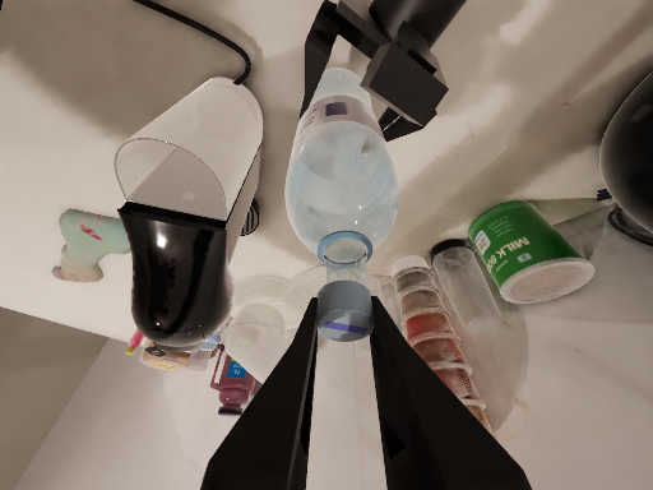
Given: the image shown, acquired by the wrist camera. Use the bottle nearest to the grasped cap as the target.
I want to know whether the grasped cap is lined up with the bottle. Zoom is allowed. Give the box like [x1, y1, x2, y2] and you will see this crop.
[280, 230, 410, 360]
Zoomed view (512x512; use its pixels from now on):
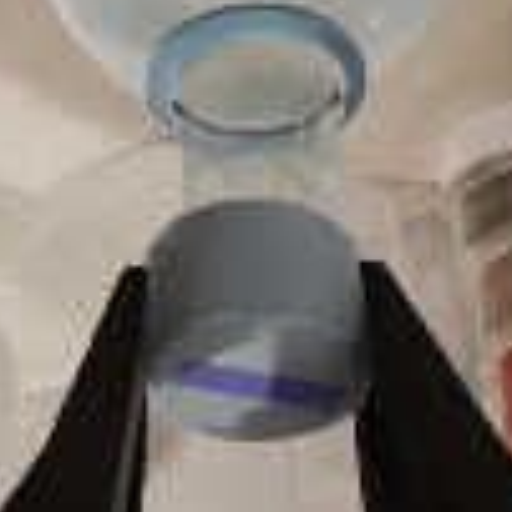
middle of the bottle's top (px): (262, 194)
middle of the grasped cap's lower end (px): (251, 270)
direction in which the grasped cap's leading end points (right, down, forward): [0.02, -0.64, 0.77]
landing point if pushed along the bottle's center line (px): (248, 217)
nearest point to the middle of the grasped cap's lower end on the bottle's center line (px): (265, 247)

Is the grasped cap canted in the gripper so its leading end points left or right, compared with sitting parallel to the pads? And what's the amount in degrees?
0 degrees

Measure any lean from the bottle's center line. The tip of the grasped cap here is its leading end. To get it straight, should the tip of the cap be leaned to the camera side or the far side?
Lean it 8° to the camera side.

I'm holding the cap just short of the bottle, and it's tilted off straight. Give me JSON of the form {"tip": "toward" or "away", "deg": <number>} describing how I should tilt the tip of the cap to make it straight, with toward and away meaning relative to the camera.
{"tip": "toward", "deg": 8}

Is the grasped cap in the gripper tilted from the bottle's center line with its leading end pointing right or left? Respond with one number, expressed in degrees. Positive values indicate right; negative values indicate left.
0

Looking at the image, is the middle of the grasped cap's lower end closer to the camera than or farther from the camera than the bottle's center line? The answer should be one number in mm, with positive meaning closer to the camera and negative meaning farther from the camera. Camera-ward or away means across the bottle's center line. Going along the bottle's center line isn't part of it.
-5.6

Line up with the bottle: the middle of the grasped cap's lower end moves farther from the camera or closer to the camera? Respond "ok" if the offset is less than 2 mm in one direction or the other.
closer

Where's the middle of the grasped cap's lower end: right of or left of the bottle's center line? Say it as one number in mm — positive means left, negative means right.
+2.0

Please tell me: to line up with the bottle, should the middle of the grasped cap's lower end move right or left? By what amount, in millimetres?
right, 2.0 mm
